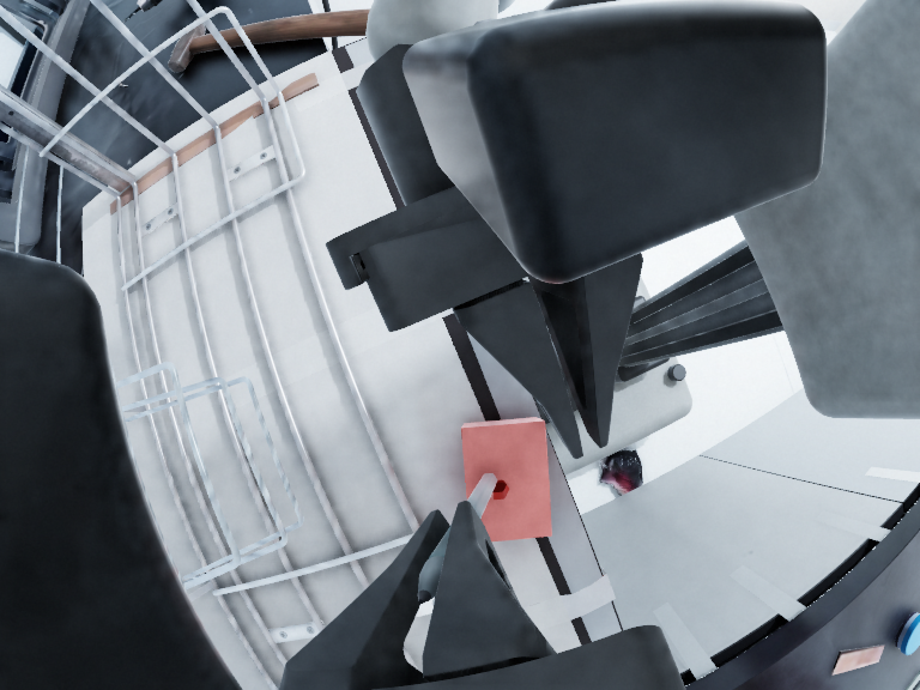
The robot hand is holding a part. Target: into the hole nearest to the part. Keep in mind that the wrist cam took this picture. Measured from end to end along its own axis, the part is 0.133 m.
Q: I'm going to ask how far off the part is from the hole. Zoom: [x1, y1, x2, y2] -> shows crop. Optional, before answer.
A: [430, 400, 550, 520]
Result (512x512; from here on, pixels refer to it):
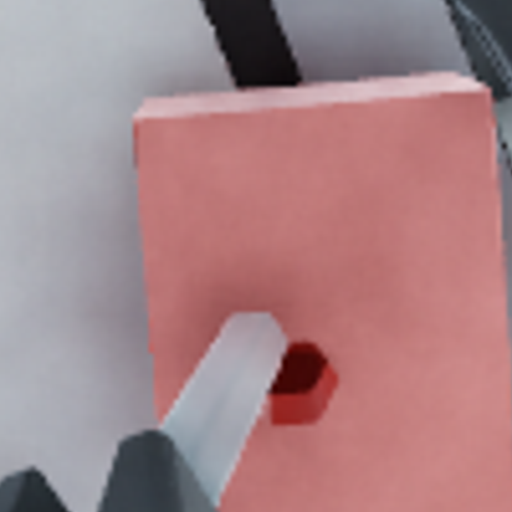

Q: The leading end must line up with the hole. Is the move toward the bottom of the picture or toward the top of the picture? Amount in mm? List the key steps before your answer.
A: Leading end at (252, 343), hole at (292, 383)
Gap along the axis ≈ 4.6 mm
Pushed straight in, it lands at (252, 336)
Its miss has a component of 47.9 px toward the top of the picture
Scale that way ≈ 7.72 px/mm
Offset = 47.9 / 7.72 = 6.2 mm
Answer: down, 6.2 mm

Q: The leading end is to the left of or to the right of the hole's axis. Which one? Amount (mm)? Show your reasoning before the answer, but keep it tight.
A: Leading end at (252, 343), hole at (292, 383)
Gap along the axis ≈ 4.6 mm
Pushed straight in, it lands at (252, 336)
Its miss has a component of 40.4 px to the left
Scale that way ≈ 8.03 px/mm
Offset = 40.4 / 8.03 = 5.0 mm
Answer: left, 5.0 mm

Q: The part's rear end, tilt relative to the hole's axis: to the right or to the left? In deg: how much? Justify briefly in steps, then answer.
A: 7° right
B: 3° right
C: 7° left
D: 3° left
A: Leading end at (252, 343)
30 mm back along its center line: (221, 402)
If it were straight, that would be at (257, 399)
The difference has a component of 36.1 px to the left
At about 9.49 px/mm, that's 36.1 / 9.49 = 3.8 mm
Its rear end leans asin(3.8 / 30) = 7° that way, so its leading end points to the right
Answer: C
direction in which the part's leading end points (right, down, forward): [0.18, 0.10, 0.98]
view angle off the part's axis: 14°
